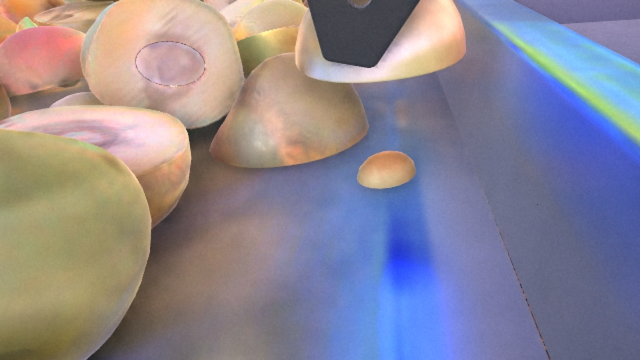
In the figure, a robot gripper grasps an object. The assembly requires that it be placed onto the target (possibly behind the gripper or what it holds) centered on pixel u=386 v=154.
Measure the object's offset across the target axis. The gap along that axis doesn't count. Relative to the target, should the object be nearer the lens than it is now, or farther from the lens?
Nearer
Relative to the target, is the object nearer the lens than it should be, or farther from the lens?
Farther
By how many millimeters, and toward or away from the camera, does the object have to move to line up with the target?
5.3 mm toward the camera.
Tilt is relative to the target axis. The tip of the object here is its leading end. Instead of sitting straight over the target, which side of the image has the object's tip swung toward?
Right
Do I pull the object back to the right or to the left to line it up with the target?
right
